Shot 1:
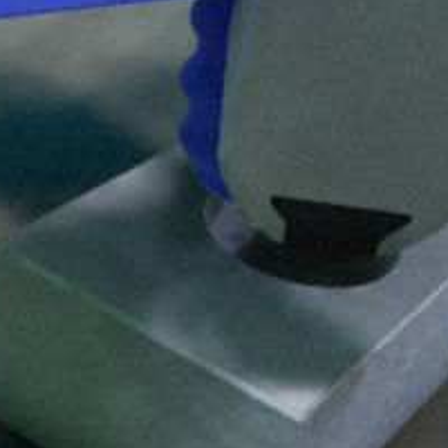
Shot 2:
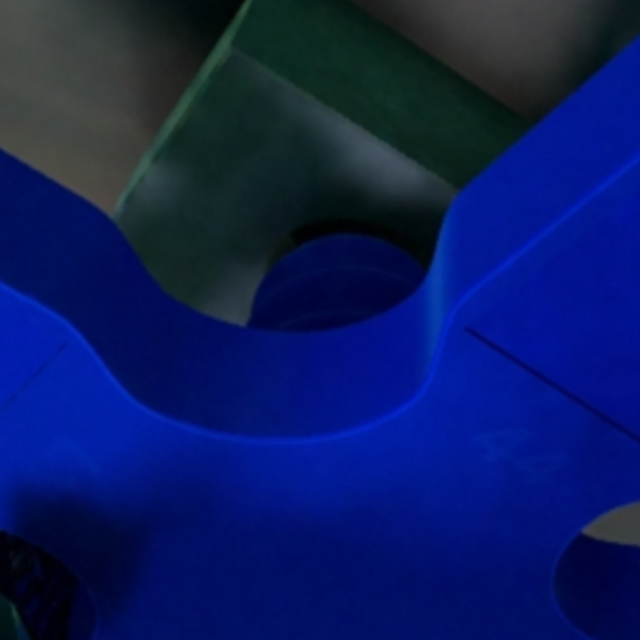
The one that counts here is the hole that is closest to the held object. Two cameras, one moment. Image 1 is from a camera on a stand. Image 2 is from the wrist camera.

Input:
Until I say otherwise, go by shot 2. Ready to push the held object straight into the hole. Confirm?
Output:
Not yet. Swing the held object's rear end 7° to the left, pivoting on its leading end. Shift the held object 5 mm further from the camera. Then slide it straight in.
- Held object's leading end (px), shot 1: [266, 183]
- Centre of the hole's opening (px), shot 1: [304, 227]
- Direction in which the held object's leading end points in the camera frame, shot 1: [-0.20, 0.85, 0.48]
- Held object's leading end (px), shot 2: [353, 285]
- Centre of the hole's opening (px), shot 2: [356, 291]
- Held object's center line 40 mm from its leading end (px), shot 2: [324, 589]
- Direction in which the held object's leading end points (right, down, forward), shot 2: [-0.01, -0.65, 0.76]
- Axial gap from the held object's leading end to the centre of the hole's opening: 4 mm
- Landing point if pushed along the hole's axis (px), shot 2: [360, 260]
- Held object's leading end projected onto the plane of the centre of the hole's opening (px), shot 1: [258, 217]
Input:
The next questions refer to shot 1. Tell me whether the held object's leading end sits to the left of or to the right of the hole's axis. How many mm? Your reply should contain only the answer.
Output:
Left, 5 mm
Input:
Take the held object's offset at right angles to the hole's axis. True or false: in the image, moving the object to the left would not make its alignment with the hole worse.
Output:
False
